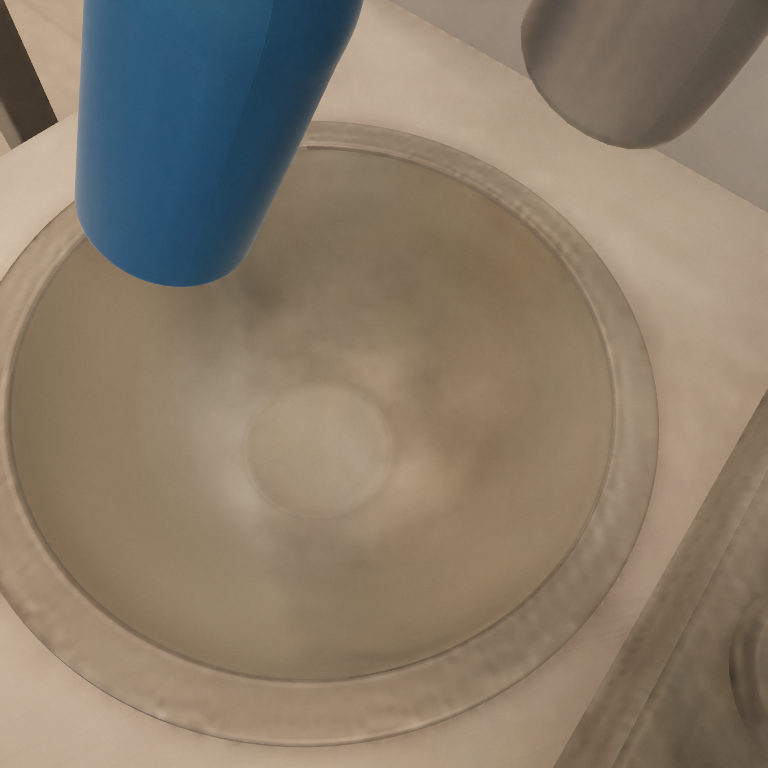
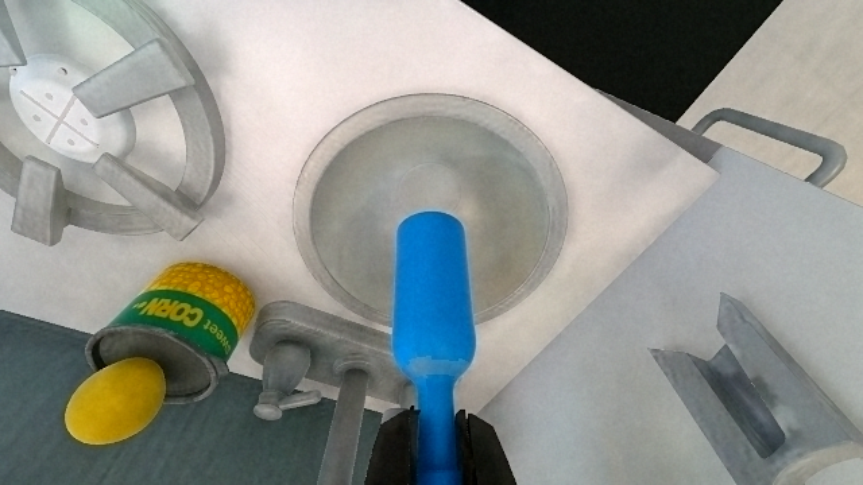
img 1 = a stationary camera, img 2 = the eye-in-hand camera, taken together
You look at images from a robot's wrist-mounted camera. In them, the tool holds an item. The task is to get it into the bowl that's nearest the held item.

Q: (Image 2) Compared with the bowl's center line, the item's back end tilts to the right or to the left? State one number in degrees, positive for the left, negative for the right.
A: 0
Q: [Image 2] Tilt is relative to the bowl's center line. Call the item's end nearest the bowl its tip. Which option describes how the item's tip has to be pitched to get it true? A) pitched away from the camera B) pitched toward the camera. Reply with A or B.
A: A
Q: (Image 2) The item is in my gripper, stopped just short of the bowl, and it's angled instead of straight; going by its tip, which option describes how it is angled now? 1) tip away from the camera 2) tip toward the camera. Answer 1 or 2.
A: 2
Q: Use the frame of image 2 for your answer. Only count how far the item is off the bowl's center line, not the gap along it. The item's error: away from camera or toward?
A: Toward the camera.
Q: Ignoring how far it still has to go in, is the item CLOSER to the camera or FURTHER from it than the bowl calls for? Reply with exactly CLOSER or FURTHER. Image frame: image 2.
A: CLOSER
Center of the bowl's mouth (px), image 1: (323, 354)
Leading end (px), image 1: (167, 218)
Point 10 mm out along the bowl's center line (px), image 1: (323, 332)
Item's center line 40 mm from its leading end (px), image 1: (212, 45)
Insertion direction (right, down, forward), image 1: [-0.08, 0.47, 0.88]
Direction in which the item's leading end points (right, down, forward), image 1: [-0.43, 0.37, 0.82]
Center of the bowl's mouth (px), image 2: (430, 238)
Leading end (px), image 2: (430, 230)
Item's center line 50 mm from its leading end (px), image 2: (433, 334)
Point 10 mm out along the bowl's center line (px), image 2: (431, 247)
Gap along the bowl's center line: 39.3 mm
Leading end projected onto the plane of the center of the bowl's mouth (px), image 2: (429, 194)
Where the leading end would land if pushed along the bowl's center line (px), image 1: (203, 331)
